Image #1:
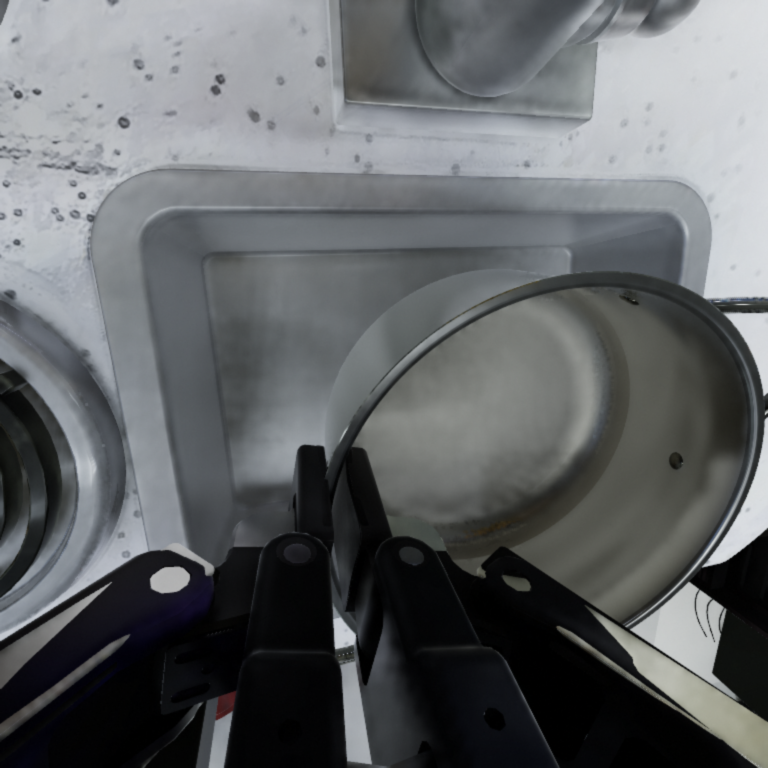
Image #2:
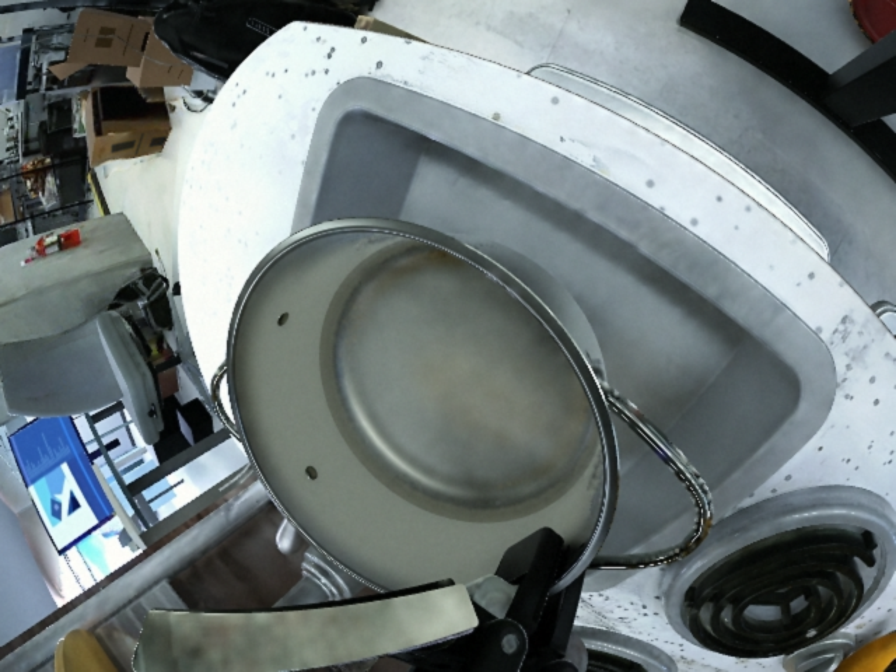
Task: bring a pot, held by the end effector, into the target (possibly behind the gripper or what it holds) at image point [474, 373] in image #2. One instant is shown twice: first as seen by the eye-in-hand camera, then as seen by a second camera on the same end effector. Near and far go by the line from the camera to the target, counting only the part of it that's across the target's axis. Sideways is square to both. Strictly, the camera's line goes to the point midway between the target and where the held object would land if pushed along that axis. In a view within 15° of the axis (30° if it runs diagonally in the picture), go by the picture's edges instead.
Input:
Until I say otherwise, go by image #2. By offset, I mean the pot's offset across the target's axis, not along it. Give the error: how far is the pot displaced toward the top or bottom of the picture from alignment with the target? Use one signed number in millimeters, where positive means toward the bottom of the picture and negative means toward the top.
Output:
-1.7 mm
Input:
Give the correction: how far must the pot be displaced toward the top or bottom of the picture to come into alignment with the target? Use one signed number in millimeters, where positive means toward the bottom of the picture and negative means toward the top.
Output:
+1.7 mm
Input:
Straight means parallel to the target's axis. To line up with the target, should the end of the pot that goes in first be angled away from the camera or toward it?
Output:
toward
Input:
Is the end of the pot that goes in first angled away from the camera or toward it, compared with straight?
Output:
away
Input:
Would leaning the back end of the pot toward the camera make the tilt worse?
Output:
Yes
